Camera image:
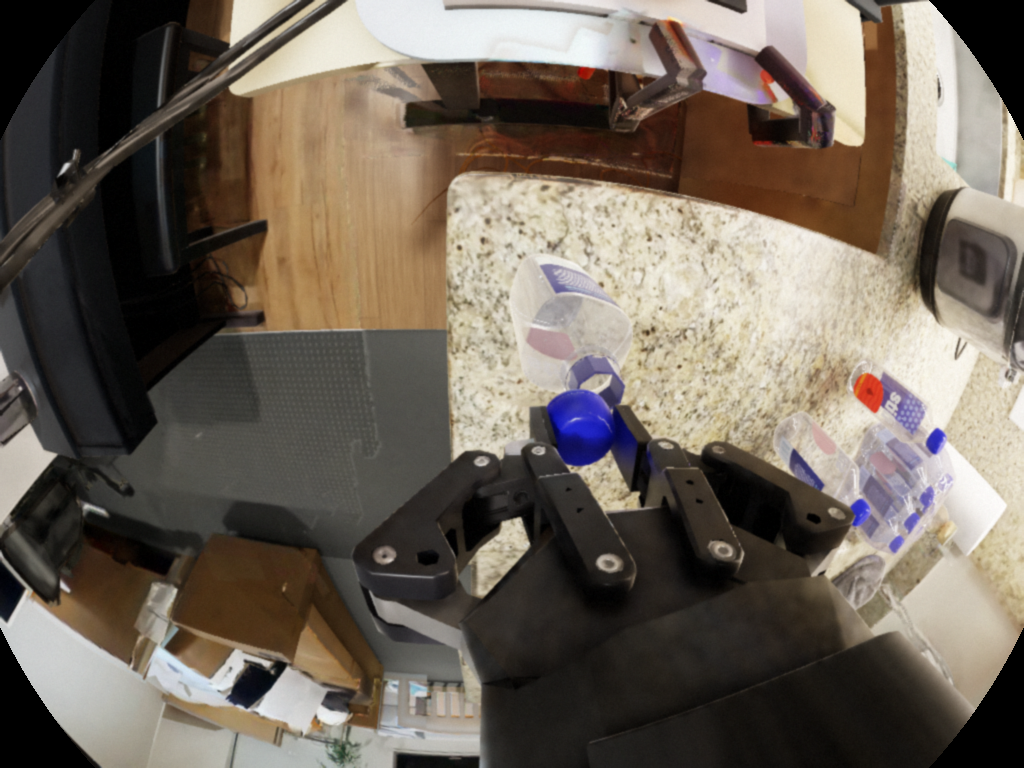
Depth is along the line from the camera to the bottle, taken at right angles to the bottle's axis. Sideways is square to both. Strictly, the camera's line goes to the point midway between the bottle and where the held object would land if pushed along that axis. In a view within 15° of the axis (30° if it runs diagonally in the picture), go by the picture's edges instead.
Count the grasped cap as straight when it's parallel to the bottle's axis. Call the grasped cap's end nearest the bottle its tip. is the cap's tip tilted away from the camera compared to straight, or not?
yes

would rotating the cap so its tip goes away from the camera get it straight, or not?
no

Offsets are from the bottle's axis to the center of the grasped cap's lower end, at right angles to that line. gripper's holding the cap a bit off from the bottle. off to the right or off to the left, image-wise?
to the left
